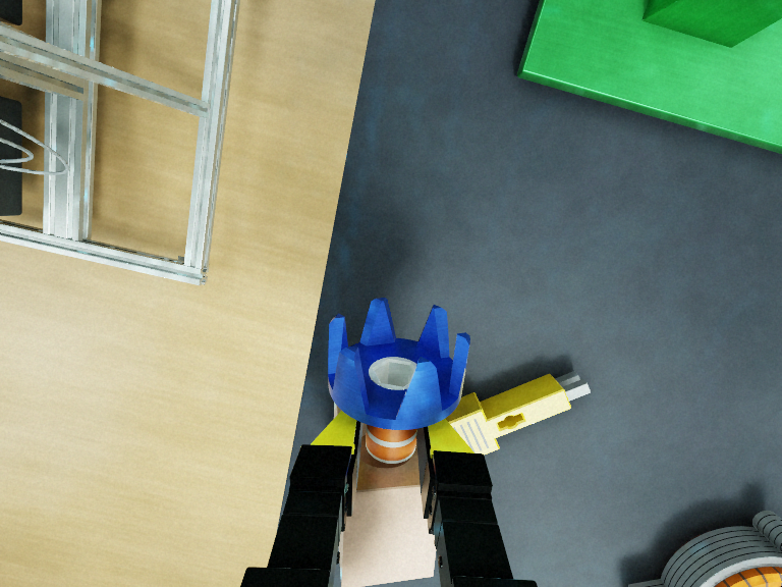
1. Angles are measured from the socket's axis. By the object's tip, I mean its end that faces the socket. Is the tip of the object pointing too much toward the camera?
No
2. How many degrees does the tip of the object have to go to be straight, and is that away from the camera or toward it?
10°, toward the camera
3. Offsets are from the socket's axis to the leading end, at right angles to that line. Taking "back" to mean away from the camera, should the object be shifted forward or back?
back
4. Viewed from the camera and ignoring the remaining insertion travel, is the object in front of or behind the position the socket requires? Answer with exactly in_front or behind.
in_front
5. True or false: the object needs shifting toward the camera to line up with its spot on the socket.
False
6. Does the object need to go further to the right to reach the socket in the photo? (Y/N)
N
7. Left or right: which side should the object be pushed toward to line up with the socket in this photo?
left
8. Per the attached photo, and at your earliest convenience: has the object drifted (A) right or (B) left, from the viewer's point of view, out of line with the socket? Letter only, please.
A
